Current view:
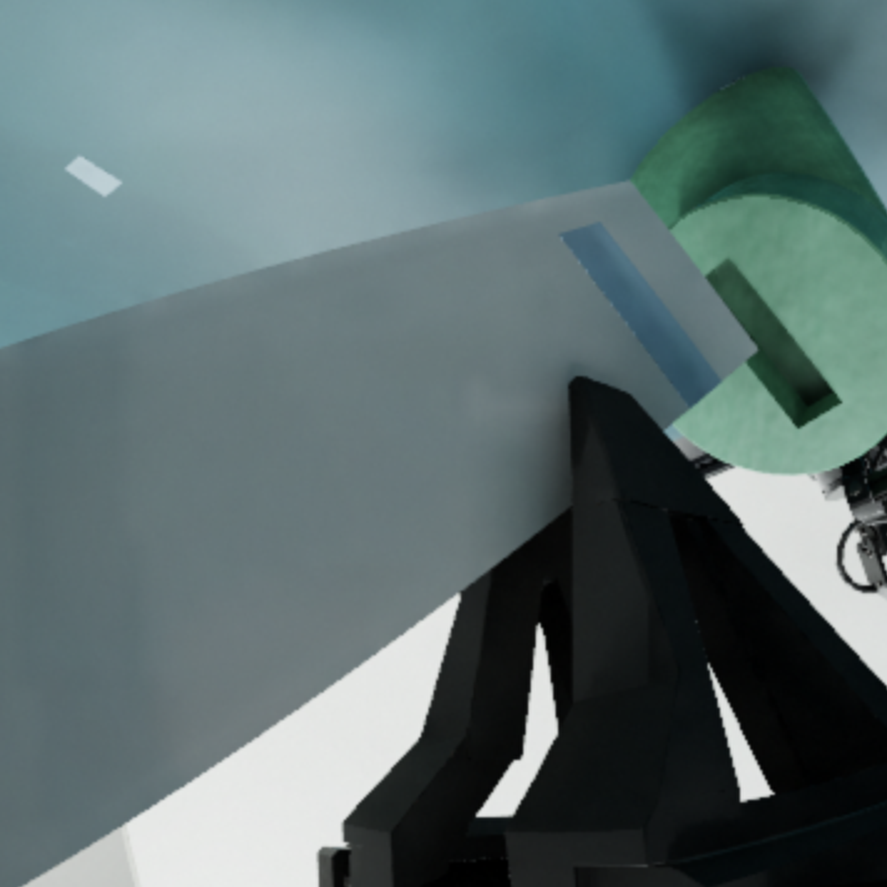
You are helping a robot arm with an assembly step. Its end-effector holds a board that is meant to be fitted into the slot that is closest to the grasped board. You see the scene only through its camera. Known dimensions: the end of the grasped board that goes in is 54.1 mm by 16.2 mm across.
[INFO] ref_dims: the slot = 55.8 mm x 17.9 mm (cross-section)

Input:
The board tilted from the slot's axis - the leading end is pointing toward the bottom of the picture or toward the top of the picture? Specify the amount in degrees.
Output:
down, 5°

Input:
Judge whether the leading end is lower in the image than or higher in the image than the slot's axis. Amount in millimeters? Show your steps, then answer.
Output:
Leading end at [673, 281], slot at [765, 345]
Gap along the axis ≈ 32.2 mm
Pushed straight in, it lands at [712, 246]
Its miss has a component of 85.7 px toward the top of the picture
Scale that way ≈ 3.11 px/mm
Offset = 85.7 / 3.11 = 27.6 mm
Answer: higher, 27.6 mm

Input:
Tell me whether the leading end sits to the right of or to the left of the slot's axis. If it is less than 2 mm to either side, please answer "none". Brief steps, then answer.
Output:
Leading end at [673, 281], slot at [765, 345]
Gap along the axis ≈ 32.2 mm
Pushed straight in, it lands at [712, 246]
Its miss has a component of 64.1 px left
Scale that way ≈ 3.24 px/mm
Offset = 64.1 / 3.24 = 19.8 mm
Answer: left

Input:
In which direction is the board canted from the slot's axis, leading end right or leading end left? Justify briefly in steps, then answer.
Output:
Leading end at [673, 281]
50 mm back along its center line: [562, 335]
If it were straight, that would be at [580, 360]
The difference has a component of 20.0 px left
At about 4.5 px/mm, that's 20.0 / 4.5 = 4.4 mm
Its back end leans asin(4.4 / 50) = 5° that way, so its leading end points right
Answer: right

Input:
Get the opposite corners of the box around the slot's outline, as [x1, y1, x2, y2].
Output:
[687, 257, 842, 429]

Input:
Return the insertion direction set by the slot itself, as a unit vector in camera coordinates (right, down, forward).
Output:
[0.51, -0.38, 0.77]

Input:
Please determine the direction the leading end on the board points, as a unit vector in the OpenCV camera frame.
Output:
[0.59, -0.28, 0.76]
